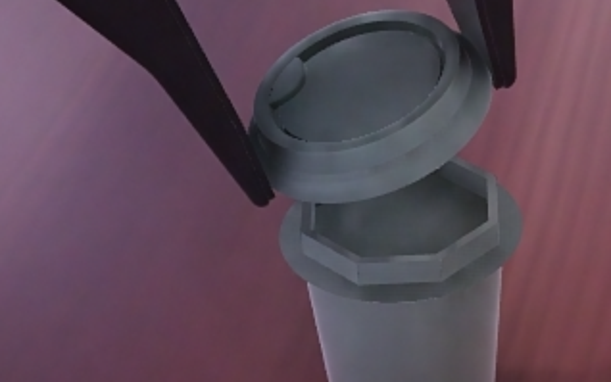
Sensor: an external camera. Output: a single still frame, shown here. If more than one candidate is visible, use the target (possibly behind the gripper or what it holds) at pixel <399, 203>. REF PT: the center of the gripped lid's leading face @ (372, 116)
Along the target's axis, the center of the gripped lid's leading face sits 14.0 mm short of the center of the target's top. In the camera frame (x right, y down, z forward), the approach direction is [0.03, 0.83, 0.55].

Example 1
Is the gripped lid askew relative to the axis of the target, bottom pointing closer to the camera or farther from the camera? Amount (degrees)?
Farther, 5°
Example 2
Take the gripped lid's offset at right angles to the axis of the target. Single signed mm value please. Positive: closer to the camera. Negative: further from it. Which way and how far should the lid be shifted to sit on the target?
2.1
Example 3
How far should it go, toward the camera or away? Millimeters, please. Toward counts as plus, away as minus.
+2.1 mm
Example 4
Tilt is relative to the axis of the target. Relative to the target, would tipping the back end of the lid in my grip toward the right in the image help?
Yes
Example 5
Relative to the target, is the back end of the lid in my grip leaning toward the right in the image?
No
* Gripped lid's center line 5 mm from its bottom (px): (360, 90)
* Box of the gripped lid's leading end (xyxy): [252, 35, 493, 204]
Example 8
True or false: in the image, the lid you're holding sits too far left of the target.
True
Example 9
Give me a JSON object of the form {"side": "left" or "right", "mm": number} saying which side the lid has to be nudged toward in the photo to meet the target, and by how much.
{"side": "right", "mm": 2.9}
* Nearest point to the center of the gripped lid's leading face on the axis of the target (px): (393, 123)
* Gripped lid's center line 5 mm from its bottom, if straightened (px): (369, 87)
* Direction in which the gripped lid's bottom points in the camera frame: [0.27, 0.74, 0.62]
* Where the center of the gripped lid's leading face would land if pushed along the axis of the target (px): (378, 197)
